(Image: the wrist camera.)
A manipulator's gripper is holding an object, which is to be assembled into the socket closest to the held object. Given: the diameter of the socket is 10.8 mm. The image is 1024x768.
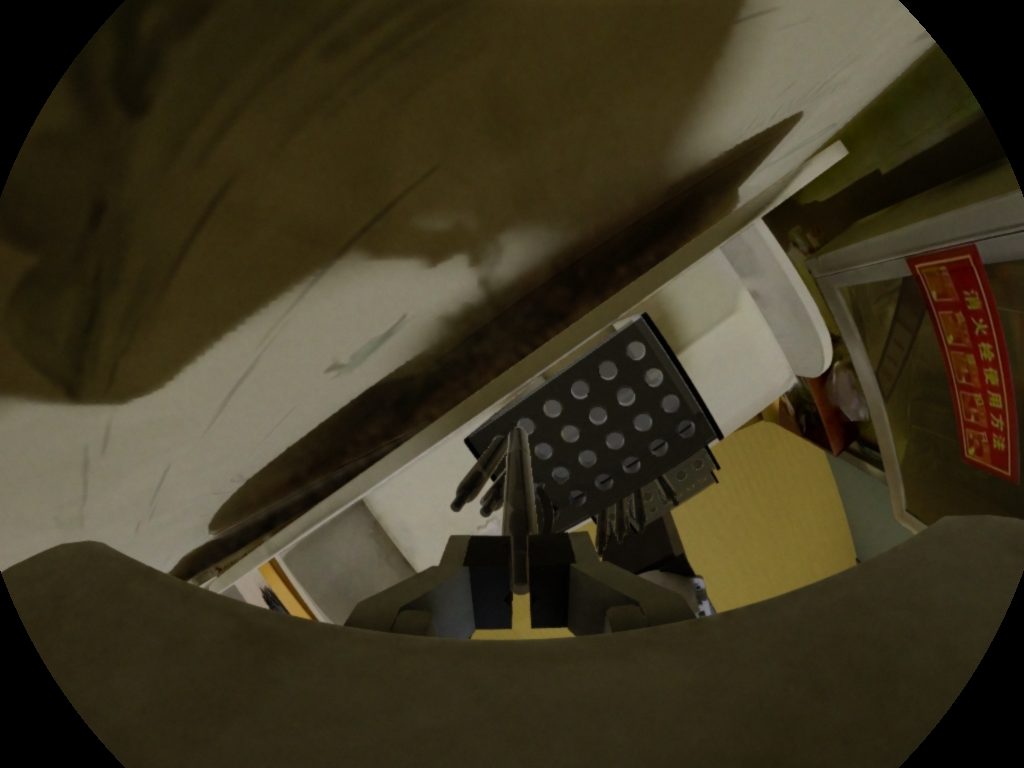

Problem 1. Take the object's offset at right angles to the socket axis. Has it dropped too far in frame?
No

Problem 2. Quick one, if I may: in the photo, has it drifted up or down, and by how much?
Up, 2.4 mm

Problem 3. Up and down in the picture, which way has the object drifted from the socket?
Up

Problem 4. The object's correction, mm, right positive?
1.6 mm

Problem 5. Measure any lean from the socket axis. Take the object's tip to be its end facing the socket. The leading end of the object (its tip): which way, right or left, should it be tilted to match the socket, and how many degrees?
Right, 12°

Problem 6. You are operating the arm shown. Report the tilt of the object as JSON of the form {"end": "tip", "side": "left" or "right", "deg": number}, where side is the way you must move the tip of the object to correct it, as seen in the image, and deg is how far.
{"end": "tip", "side": "right", "deg": 12}
